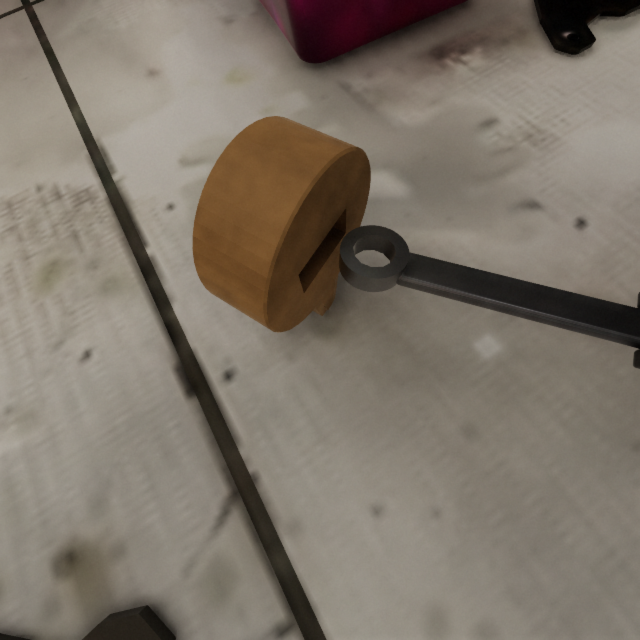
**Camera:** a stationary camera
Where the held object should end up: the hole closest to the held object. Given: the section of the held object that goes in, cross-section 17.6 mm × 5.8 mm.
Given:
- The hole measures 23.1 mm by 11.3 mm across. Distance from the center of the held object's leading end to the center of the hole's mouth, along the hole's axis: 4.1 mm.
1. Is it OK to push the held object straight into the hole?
Not yet. Swing the held object's tail end 13 degrees toward the bottom of the picture and 7 degrees toward the viewer, pivoting on its leading end. Roll it 11 degrees anticlockwise, as seen from its tail end. Move the held object 2 mm toward the bottom of the picture. Then guide it straight in.
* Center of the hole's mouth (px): (324, 251)
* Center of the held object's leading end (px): (340, 249)
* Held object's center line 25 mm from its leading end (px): (435, 272)
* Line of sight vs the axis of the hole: 71 degrees
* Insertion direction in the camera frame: [-0.84, -0.49, 0.23]
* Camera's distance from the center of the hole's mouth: 8.2 cm
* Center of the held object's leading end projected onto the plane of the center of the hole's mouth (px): (327, 243)
